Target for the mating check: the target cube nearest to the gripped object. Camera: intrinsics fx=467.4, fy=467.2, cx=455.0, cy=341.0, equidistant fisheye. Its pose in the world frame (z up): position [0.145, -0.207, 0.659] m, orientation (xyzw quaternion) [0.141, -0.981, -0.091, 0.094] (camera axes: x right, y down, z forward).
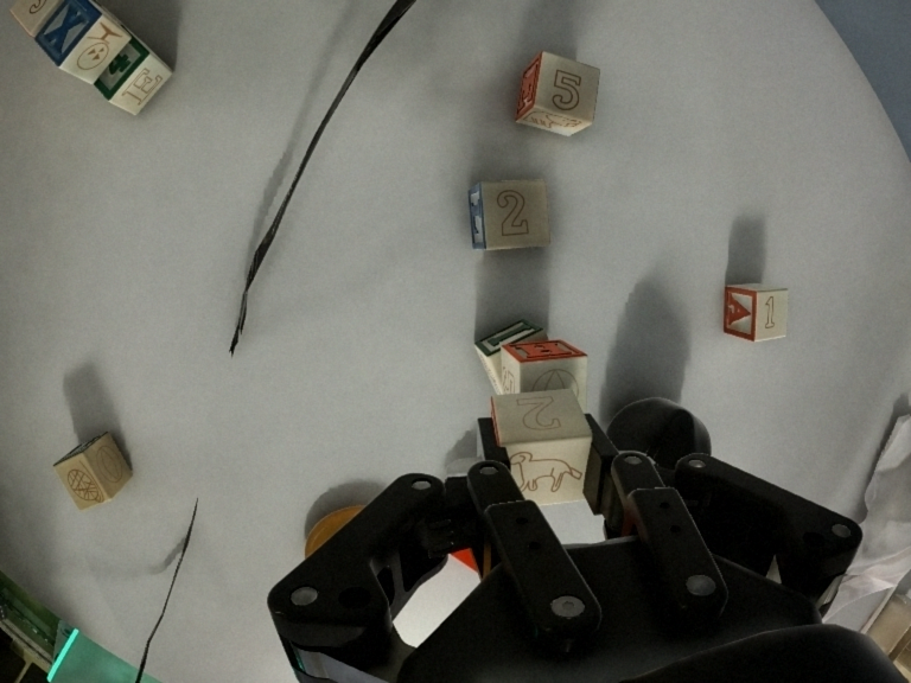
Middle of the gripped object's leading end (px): [531, 423]
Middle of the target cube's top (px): [555, 394]
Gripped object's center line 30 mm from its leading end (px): [545, 473]
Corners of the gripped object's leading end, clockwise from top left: [489, 393], [572, 386], [568, 450], [492, 457]
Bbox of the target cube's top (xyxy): [519, 353, 589, 434]
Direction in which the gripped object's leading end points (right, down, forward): [-0.02, -0.40, 0.91]
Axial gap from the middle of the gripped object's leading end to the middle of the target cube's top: 8.9 mm
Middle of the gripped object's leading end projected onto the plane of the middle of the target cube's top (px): [524, 415]
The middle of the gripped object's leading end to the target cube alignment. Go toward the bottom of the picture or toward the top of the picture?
Up
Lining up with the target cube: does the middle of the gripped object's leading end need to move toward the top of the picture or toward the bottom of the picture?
Up
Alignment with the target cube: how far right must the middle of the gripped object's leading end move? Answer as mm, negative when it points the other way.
12.6
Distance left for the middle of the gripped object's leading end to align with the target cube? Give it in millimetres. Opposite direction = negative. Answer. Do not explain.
-12.6
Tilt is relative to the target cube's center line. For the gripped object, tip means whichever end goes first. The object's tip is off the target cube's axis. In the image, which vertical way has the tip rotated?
Up
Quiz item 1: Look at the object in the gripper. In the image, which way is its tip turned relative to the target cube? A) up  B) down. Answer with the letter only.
A
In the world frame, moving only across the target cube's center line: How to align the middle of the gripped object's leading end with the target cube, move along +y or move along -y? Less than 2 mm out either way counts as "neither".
-y
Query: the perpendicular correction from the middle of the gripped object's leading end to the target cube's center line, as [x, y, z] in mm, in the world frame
[-9.6, -11.4, 0.0]
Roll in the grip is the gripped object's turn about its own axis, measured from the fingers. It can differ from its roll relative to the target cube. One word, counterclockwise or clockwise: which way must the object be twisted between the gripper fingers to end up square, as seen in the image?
clockwise
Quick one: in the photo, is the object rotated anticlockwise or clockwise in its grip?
It's rotated anticlockwise in its grip.
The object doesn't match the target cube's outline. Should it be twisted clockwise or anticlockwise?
clockwise
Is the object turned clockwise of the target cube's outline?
No.
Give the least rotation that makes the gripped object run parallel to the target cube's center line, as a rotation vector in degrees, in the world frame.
[14, -4, 0]
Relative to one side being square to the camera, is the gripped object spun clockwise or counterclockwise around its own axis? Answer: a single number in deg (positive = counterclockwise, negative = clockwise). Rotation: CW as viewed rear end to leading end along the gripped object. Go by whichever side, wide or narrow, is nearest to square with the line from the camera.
-14
